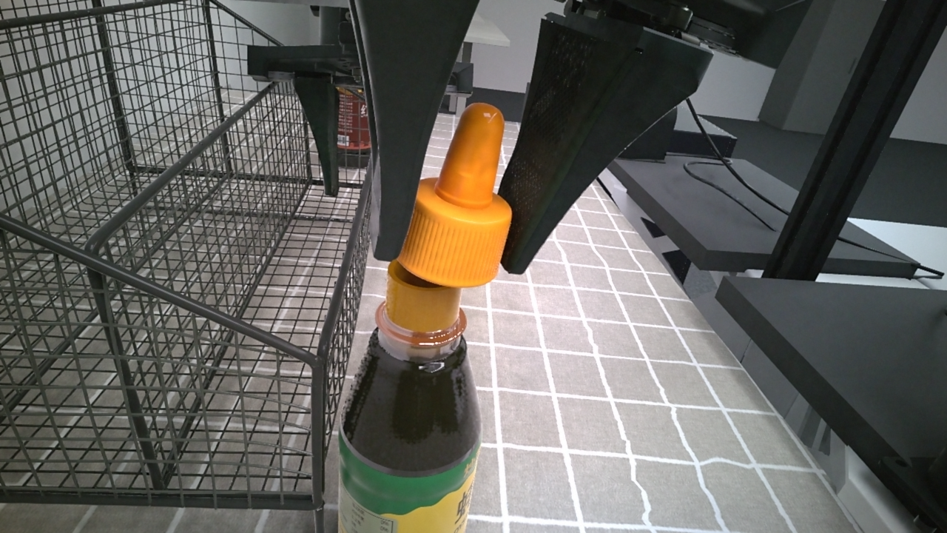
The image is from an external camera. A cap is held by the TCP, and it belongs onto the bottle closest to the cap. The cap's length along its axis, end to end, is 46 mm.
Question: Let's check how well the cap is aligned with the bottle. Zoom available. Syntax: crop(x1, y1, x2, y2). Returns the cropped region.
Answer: crop(240, 10, 650, 420)
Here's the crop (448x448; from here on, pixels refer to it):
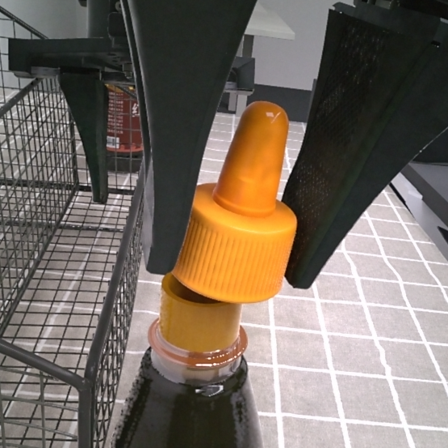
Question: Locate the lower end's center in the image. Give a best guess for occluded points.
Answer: [225, 271]
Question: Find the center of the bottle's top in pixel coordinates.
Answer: [203, 284]
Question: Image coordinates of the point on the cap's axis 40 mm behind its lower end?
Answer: [262, 128]
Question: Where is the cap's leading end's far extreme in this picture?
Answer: [227, 245]
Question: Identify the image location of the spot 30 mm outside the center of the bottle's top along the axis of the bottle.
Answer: [212, 191]
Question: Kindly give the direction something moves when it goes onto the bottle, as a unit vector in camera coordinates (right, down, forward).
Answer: [-0.13, 0.87, 0.48]
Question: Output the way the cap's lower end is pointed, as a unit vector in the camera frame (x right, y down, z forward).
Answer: [-0.25, 0.84, 0.48]
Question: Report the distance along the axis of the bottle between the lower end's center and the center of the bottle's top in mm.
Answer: 12.5 mm
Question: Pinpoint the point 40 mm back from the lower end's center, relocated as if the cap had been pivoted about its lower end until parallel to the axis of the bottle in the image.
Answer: [242, 124]
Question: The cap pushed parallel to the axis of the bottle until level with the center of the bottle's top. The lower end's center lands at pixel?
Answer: [220, 310]
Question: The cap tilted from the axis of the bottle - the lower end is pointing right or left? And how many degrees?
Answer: Left, 7°
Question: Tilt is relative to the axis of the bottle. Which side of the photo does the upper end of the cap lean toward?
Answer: The right.
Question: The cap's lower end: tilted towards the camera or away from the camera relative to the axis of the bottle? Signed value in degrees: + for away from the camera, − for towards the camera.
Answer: 0
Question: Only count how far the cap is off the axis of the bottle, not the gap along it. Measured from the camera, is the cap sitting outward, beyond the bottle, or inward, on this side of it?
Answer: Inward
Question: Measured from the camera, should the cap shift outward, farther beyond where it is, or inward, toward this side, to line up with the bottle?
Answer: Outward
